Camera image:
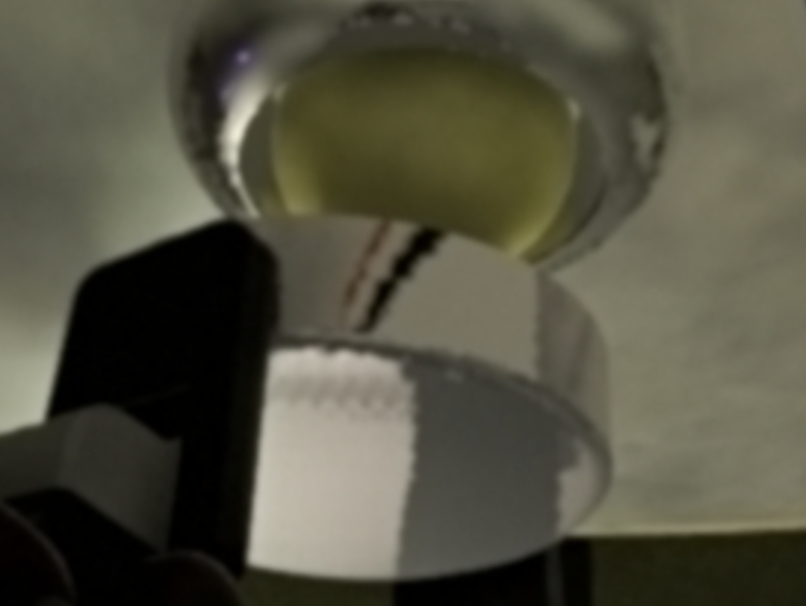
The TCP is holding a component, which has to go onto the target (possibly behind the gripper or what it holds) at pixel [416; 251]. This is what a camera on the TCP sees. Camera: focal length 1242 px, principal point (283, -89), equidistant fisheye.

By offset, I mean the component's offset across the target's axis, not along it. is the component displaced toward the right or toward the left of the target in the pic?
toward the left
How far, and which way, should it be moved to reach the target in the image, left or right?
8 mm right
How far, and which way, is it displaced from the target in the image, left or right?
8 mm left
